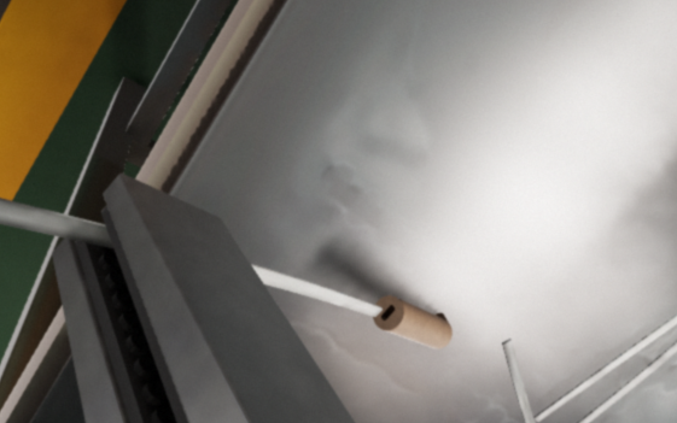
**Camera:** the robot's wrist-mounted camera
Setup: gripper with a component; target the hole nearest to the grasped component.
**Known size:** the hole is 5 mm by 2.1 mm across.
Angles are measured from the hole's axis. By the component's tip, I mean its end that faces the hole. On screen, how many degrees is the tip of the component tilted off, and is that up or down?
3°, up

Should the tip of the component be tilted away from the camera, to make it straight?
No

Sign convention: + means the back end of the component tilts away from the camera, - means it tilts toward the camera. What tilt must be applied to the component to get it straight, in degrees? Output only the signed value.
+6

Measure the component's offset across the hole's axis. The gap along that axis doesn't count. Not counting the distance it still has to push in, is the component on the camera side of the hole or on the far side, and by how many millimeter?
On the far side, 2 mm.

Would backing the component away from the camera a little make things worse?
Yes

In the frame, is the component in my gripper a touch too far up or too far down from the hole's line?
down

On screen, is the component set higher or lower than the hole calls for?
lower
